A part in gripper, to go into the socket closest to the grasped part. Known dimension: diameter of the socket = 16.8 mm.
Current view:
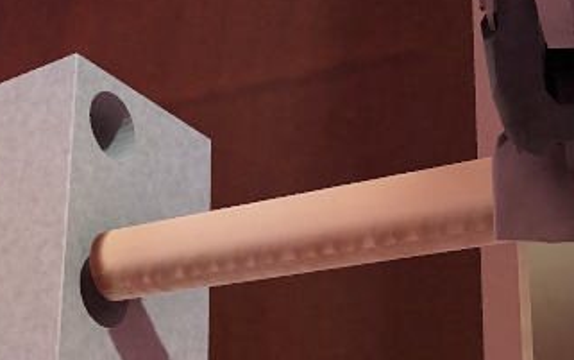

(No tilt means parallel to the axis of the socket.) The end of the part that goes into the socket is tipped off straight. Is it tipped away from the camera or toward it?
toward
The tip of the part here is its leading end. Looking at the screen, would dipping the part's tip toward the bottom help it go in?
Yes
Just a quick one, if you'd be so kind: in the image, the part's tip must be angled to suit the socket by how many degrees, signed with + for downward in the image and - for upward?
+3.2°
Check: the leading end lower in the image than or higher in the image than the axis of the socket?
Higher
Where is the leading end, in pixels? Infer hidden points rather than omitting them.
[110, 266]
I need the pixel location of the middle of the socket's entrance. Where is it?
[104, 290]
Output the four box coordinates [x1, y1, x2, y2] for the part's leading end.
[89, 231, 130, 300]
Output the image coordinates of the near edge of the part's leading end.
[90, 270]
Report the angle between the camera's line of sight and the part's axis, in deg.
55.3
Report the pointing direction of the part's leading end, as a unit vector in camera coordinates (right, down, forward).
[-0.80, 0.16, 0.58]
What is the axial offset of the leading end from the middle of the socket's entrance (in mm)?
3
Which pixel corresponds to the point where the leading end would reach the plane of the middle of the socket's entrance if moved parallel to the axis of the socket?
[101, 268]
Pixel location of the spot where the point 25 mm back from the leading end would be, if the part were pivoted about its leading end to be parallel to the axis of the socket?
[203, 243]
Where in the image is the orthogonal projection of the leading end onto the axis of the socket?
[113, 287]
